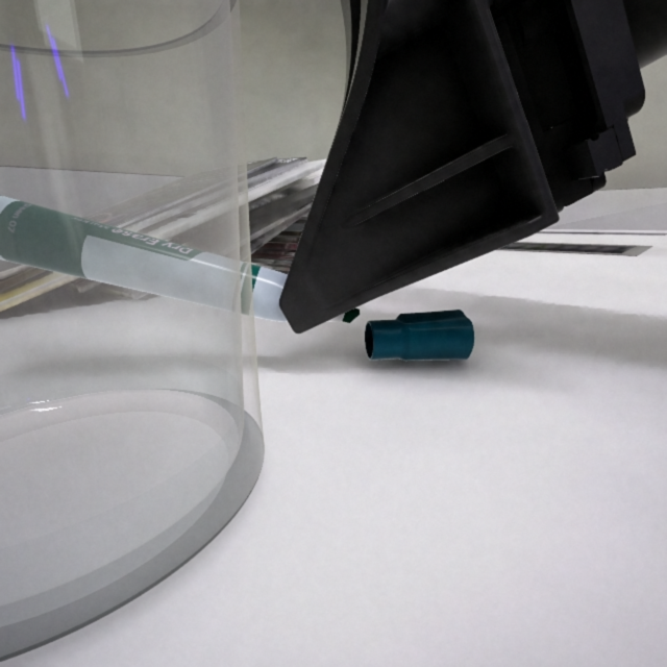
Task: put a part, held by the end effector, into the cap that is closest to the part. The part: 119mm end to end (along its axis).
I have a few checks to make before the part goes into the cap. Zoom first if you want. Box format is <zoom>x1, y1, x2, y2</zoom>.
<zoom>260, 230, 430, 400</zoom>
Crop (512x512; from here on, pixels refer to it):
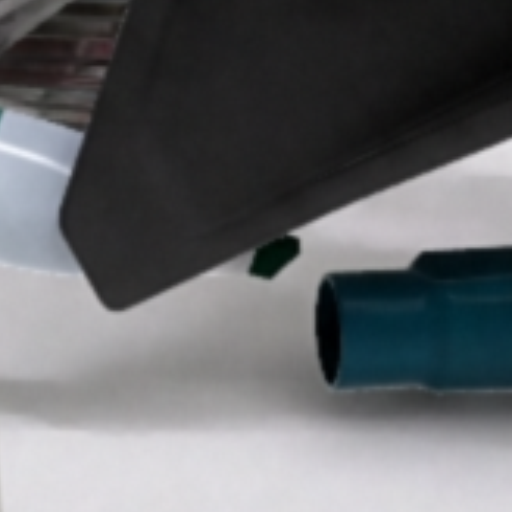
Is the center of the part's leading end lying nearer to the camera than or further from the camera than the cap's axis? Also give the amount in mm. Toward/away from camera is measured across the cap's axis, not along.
2.1 mm nearer
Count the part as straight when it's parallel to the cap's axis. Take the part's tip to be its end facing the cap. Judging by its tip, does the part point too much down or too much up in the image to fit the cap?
down
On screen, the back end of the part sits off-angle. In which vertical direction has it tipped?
Up
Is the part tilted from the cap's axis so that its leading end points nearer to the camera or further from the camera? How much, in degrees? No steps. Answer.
1° nearer
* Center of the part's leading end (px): x=296, y=256
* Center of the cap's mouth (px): x=327, y=332
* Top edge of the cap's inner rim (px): x=325, y=278
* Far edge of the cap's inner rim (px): x=316, y=331
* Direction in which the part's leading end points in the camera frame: [0.96, 0.23, 0.12]
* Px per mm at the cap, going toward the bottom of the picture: 8.6
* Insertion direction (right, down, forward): [0.99, -0.05, 0.14]
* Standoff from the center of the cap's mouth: 3.8 mm
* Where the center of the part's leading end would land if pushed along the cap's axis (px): x=328, y=254
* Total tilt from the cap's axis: 16°
